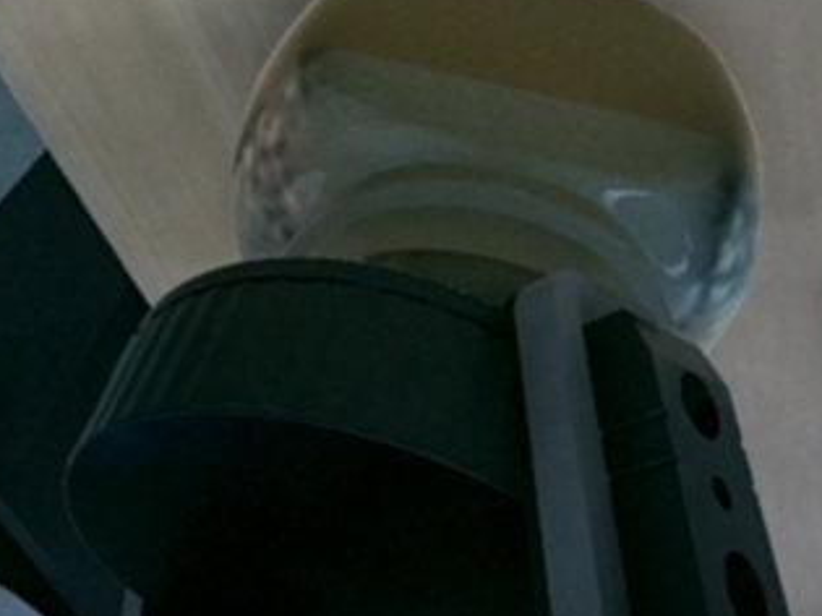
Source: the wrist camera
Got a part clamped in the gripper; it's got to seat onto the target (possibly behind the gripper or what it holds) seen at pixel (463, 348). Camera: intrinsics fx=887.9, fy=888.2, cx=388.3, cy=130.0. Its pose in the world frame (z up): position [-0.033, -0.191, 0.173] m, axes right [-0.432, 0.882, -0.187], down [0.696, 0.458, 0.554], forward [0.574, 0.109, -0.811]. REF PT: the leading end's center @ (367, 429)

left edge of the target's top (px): (265, 304)
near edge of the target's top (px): (500, 190)
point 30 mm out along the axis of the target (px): (434, 528)
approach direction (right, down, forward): [0.19, -0.55, 0.81]
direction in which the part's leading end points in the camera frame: [0.21, -0.62, 0.76]
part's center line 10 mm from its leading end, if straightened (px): (350, 497)
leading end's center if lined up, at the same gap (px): (443, 475)
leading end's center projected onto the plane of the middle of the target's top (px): (398, 306)
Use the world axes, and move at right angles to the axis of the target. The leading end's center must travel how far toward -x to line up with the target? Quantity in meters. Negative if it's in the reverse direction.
-0.002
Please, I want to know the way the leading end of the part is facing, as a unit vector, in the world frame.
[-0.08, -0.01, -1.00]
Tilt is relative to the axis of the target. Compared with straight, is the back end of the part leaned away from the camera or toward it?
Away from the camera
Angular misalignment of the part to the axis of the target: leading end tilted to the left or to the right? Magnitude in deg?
1 deg right
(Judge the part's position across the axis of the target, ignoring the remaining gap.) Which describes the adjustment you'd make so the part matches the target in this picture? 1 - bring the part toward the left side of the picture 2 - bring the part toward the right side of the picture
2
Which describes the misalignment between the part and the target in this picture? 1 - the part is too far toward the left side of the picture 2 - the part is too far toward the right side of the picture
1
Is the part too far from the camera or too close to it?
Too close to the camera, by 6 mm.
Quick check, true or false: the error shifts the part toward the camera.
True
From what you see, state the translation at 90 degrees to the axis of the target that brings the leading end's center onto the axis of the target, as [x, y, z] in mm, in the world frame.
[1.9, 12.3, 0.0]
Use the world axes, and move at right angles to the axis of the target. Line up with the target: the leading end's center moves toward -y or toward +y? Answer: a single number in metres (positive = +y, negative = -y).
0.012
